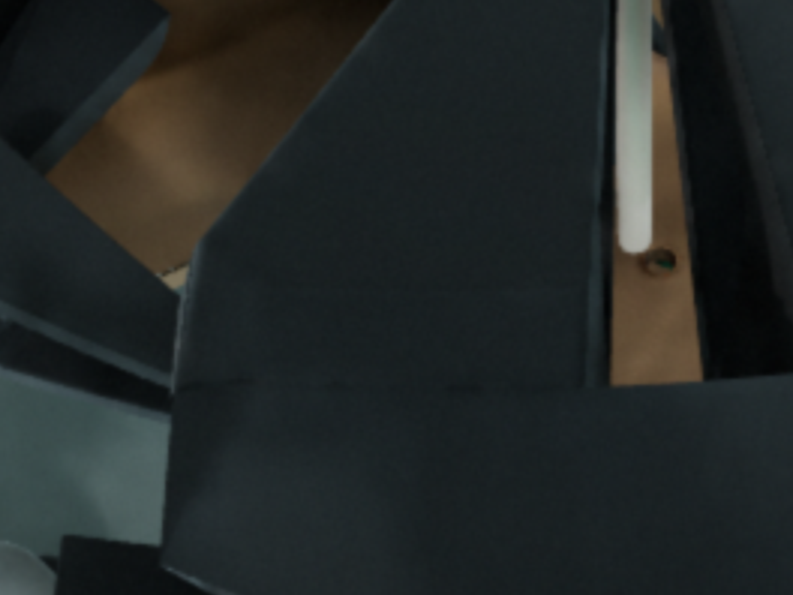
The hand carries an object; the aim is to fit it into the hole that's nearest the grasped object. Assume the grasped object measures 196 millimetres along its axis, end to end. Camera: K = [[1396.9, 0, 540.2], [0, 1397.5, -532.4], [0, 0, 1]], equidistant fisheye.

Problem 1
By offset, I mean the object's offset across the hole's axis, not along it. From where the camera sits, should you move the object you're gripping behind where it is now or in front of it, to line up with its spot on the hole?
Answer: In front
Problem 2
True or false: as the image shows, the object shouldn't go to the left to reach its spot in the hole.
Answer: True
